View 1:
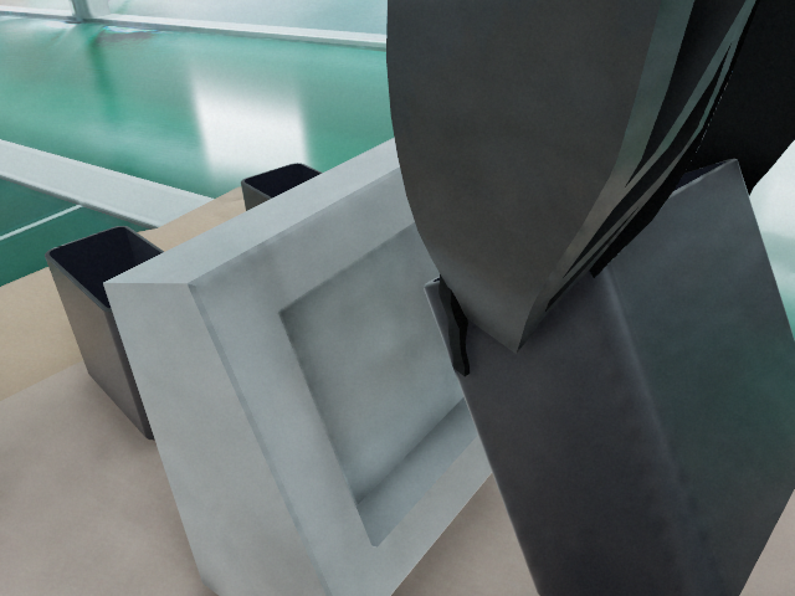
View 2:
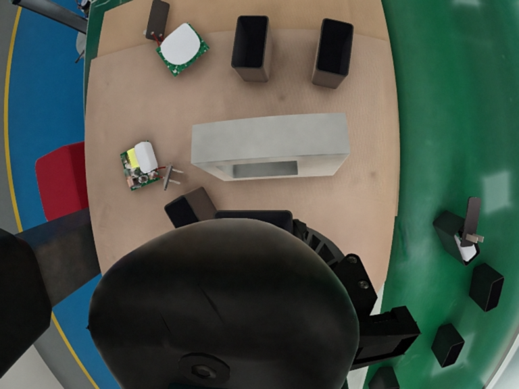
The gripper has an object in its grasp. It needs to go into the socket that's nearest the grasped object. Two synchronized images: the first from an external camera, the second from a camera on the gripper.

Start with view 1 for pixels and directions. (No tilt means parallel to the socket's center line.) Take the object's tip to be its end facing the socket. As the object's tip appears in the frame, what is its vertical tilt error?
Tip tilted down

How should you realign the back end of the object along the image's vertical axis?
Tilt it down

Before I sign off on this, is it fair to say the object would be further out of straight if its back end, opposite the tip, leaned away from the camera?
No

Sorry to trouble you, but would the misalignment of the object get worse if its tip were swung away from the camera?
Yes

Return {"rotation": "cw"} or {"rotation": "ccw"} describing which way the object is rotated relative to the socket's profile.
{"rotation": "cw"}

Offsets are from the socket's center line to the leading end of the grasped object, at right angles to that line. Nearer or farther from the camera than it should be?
nearer

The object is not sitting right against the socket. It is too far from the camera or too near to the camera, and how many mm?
Too near to the camera, by 7 mm.

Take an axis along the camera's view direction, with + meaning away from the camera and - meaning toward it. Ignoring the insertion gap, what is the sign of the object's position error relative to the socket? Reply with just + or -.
-
